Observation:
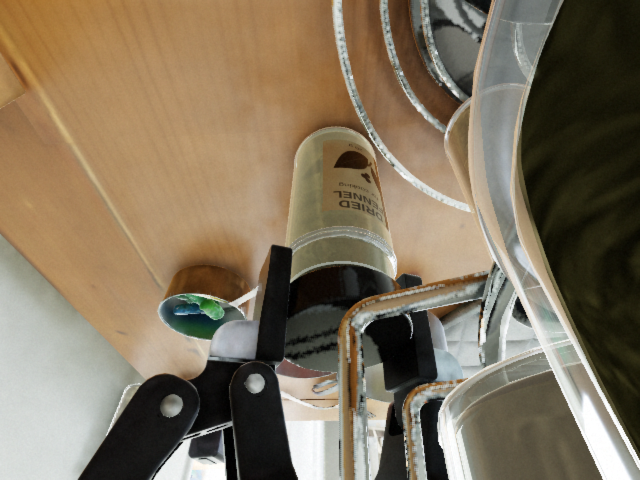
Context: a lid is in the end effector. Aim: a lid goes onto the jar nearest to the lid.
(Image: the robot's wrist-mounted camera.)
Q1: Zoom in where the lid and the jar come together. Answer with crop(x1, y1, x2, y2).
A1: crop(240, 220, 440, 420)
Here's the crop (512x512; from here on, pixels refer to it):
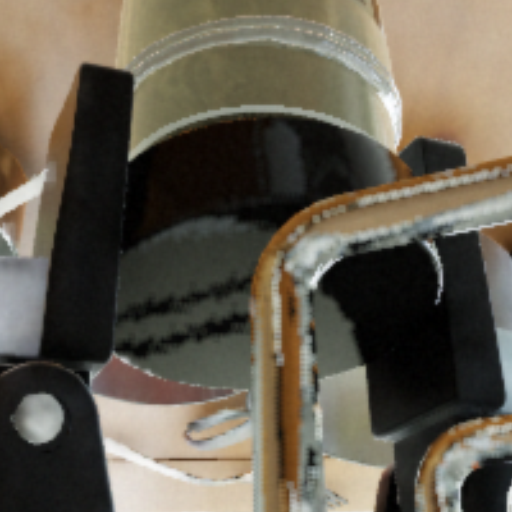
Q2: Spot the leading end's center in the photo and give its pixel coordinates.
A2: (255, 227)
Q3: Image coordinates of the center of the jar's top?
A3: (256, 201)
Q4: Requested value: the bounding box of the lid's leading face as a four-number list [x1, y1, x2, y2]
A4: [89, 115, 421, 314]
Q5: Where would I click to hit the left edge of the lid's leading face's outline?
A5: (90, 241)
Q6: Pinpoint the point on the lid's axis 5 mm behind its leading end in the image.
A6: (259, 259)
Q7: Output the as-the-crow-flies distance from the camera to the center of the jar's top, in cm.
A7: 12.4 cm
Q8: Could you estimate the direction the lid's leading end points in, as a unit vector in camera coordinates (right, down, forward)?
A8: [-0.05, -0.69, 0.73]
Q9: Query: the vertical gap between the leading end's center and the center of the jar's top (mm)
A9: 4.2 mm
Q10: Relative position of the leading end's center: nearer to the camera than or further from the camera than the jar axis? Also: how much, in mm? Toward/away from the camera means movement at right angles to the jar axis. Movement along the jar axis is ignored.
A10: further, 0.3 mm
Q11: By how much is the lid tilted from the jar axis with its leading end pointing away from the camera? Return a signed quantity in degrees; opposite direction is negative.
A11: 1
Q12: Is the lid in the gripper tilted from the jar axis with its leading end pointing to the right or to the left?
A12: left
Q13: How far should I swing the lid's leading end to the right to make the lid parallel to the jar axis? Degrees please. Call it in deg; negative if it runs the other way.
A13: 4
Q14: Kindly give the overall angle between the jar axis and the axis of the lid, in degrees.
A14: 4°
